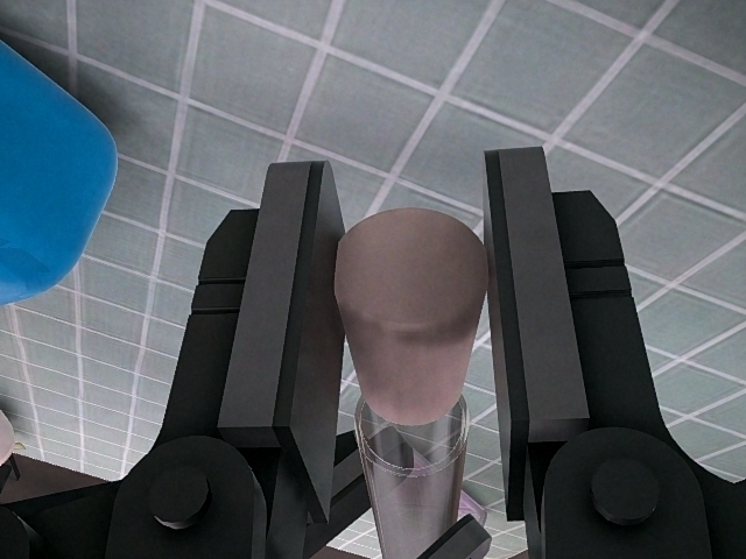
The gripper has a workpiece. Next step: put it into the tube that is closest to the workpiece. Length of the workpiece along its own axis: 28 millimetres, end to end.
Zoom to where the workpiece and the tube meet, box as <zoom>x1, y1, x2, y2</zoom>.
<zoom>270, 180, 640, 550</zoom>
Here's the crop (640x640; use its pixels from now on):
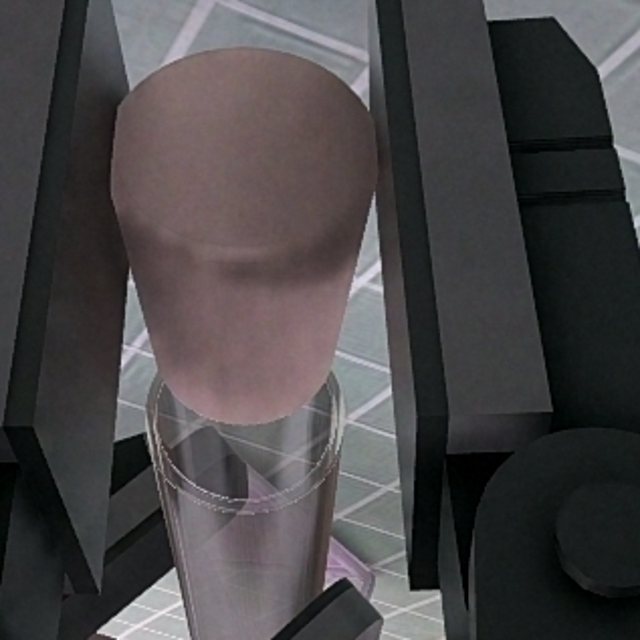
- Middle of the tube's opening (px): (244, 410)
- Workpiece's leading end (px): (244, 347)
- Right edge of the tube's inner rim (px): (333, 407)
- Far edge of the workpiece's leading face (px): (240, 273)
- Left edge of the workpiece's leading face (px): (153, 350)
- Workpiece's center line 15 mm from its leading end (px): (242, 246)
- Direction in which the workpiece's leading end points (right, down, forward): [0.05, 0.63, 0.78]
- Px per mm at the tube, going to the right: 10.6
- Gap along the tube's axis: 14.2 mm
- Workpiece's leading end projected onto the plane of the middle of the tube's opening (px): (246, 409)
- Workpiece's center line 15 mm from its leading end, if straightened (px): (240, 267)

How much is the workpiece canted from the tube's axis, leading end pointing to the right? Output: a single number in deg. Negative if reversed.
-1

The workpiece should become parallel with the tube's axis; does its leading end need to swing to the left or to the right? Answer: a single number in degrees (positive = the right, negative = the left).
1

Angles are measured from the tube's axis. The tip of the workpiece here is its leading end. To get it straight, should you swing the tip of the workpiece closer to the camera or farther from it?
farther

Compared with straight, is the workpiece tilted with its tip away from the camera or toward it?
It's tilted with its tip toward the camera.

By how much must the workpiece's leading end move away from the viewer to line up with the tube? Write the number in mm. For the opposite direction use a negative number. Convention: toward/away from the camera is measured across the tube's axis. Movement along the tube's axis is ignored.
-0.1
